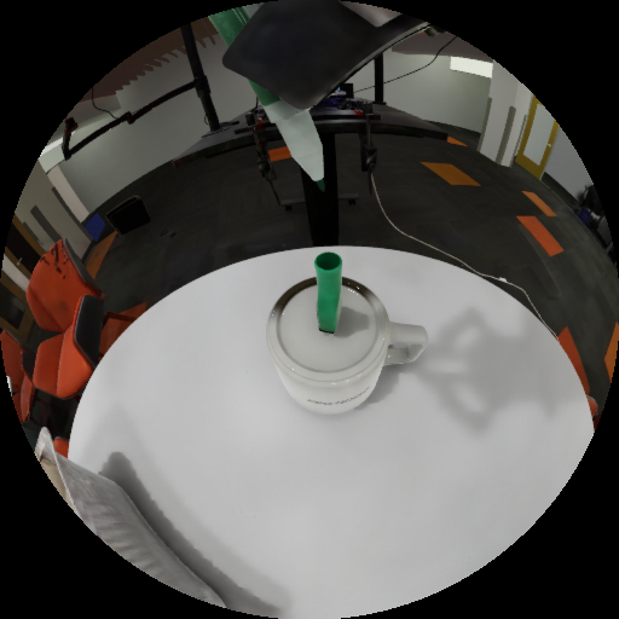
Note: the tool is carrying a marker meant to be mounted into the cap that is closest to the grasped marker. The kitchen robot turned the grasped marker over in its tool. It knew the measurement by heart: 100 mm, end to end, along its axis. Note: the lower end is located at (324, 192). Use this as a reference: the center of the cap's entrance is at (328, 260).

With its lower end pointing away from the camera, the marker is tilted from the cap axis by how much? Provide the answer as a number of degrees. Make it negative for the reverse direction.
-0.4

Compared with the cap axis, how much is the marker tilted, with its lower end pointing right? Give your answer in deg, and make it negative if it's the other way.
14.3

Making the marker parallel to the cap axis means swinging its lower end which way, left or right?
left
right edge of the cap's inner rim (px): (340, 260)
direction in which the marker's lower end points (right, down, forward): [0.35, 0.49, 0.80]
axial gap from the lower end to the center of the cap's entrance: 29.7 mm
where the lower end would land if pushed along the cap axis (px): (328, 261)
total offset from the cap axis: 0.2 mm
